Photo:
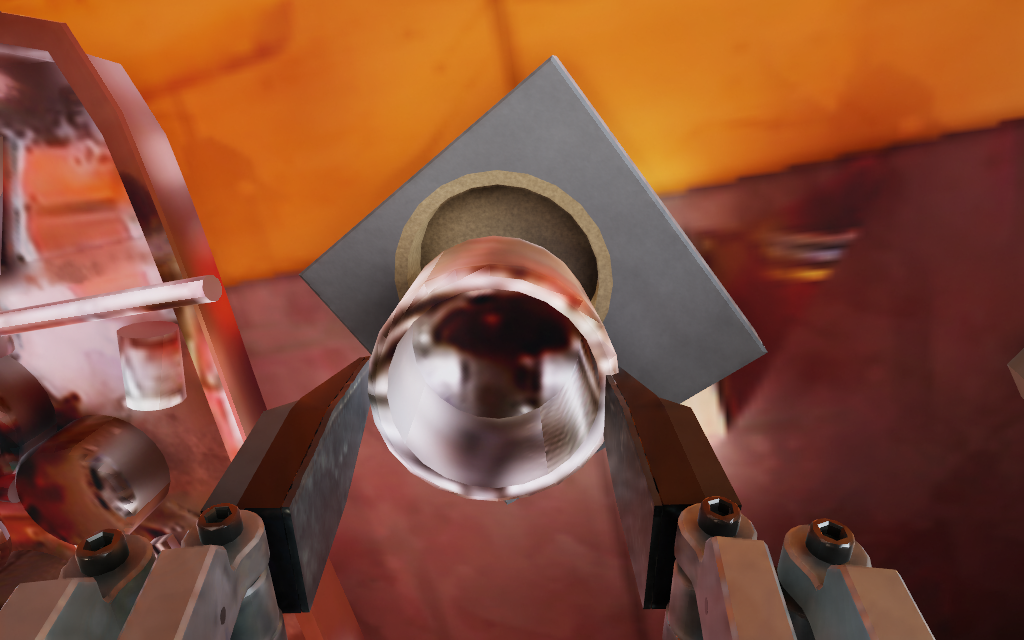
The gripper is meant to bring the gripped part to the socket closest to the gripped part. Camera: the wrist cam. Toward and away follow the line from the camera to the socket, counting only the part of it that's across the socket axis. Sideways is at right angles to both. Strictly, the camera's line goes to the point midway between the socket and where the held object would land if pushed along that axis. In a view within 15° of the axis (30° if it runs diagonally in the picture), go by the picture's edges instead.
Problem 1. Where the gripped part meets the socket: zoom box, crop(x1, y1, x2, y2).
crop(240, 80, 720, 560)
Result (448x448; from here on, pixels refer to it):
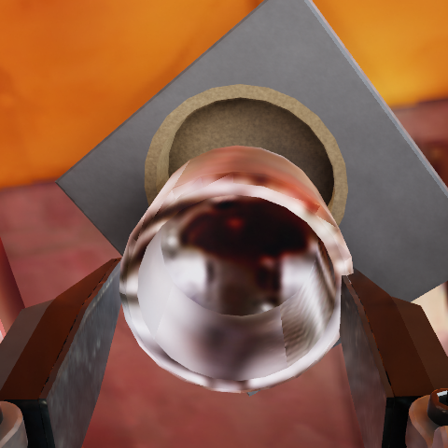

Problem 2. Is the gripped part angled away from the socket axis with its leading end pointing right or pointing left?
Left

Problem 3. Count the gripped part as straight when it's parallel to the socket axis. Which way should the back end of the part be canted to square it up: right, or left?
It should be canted left.

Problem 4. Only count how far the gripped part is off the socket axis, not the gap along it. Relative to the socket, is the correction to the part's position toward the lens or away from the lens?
Toward the lens

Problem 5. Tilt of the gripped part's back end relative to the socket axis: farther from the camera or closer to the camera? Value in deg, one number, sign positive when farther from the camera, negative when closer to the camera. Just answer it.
-9

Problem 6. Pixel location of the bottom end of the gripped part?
(239, 234)

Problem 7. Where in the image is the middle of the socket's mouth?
(243, 188)

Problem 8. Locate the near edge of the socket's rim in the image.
(279, 104)

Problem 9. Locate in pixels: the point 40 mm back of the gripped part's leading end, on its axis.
(238, 282)

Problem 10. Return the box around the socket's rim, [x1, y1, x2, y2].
[156, 97, 335, 269]

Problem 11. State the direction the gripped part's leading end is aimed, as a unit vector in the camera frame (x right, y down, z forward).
[-0.02, -0.26, 0.97]

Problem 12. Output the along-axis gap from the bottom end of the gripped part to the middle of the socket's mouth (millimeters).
7.5 mm

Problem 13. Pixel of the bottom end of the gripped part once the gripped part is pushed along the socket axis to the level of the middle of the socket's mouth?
(243, 225)

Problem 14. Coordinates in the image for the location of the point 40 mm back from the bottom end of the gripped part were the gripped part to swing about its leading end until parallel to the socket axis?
(213, 300)

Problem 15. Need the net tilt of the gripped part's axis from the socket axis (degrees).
11°
